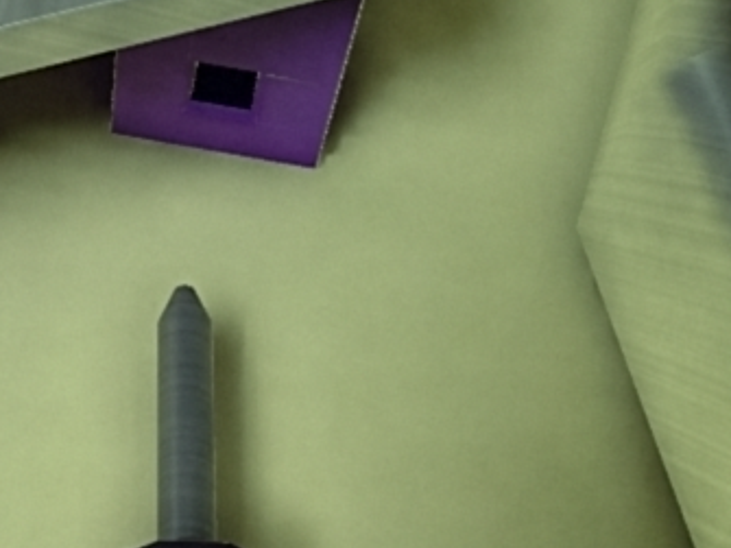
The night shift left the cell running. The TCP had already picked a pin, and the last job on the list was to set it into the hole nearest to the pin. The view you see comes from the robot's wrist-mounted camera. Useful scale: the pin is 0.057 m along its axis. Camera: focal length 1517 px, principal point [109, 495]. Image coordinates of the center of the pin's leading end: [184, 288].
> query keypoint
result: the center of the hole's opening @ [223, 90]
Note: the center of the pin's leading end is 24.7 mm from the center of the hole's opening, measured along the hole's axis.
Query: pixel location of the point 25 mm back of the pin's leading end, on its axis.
[186, 531]

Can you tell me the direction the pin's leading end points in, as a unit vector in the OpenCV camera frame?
[0.02, -0.88, 0.48]

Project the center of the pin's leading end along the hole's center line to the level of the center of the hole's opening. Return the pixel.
[226, 75]

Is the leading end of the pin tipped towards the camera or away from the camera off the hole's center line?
away

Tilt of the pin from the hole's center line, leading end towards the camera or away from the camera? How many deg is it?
away, 5.8°

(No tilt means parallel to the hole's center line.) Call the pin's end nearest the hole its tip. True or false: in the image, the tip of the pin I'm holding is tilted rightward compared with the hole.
False

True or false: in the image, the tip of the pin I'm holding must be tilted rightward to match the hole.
True

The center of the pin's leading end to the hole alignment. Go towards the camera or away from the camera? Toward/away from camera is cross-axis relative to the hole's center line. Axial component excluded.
away

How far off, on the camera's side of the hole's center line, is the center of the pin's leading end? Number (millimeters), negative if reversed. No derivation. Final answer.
+2

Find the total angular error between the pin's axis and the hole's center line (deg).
11.1°
